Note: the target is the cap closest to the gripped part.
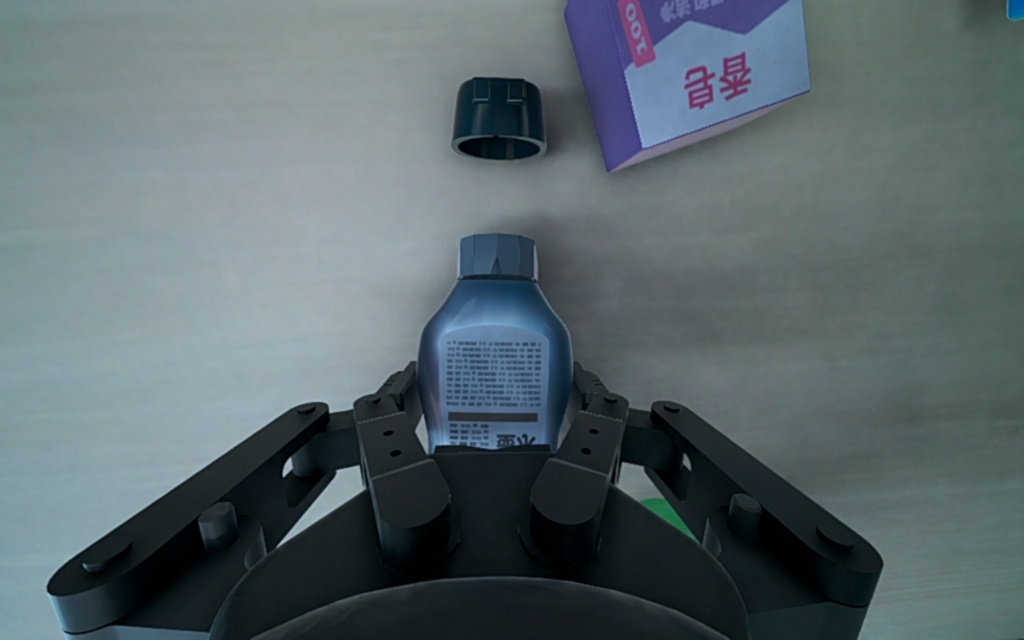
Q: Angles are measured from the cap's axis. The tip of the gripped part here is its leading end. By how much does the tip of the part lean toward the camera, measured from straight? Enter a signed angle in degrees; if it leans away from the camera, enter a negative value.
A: -15°
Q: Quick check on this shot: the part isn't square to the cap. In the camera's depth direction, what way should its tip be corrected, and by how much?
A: Toward the camera, 15°
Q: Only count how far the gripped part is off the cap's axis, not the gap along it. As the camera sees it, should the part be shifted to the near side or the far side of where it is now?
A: the far side
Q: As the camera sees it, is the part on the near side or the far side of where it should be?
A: the near side
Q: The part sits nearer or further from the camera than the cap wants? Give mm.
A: Nearer, 2.6 mm.
